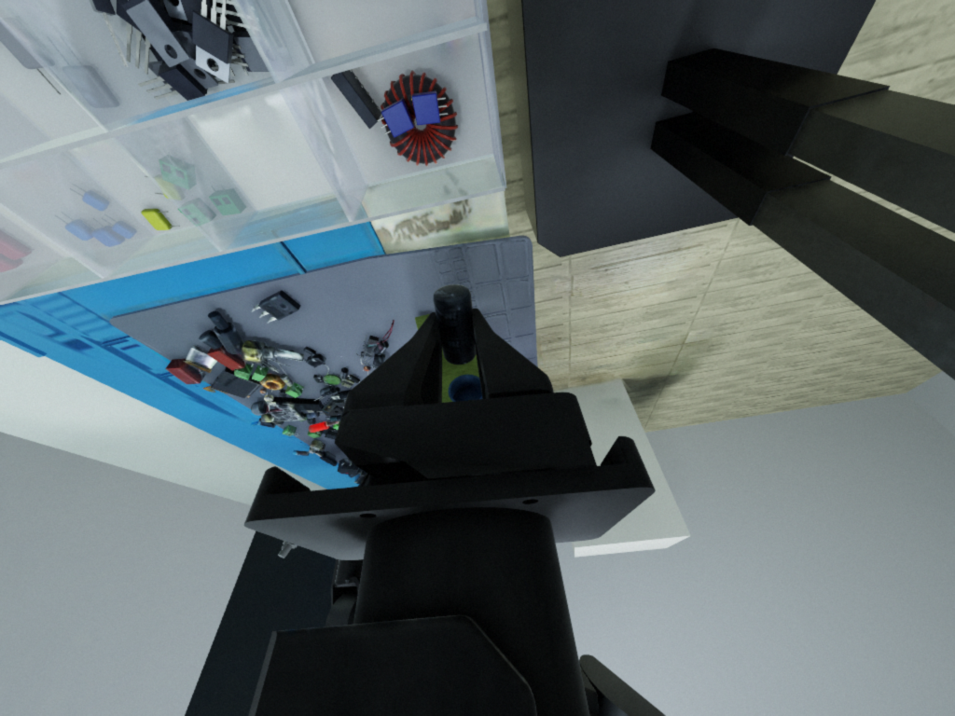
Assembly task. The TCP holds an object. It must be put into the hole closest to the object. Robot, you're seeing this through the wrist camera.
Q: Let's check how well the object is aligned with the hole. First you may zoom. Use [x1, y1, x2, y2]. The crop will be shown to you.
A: [380, 230, 570, 420]
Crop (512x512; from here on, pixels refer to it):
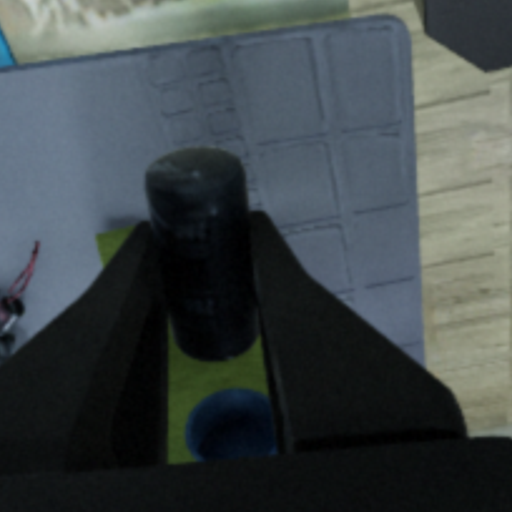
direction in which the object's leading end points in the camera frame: [0.08, 0.76, 0.64]
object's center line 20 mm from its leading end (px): (206, 259)
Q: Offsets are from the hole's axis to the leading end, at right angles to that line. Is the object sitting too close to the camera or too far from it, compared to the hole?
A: Too far
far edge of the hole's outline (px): (229, 393)
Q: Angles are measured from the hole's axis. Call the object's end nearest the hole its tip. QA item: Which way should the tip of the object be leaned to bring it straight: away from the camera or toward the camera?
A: The tip should be leaned 10.9° away from the camera.
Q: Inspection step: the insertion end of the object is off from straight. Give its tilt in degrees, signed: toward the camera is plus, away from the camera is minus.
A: 10.9°
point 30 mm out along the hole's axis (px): (222, 345)
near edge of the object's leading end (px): (222, 365)
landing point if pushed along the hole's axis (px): (226, 391)
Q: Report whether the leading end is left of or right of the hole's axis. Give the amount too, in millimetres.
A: 0.6 mm left
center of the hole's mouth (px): (234, 429)
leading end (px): (218, 336)
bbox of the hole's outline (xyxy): [190, 392, 279, 468]
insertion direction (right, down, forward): [0.05, 0.63, 0.78]
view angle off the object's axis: 51.0 degrees
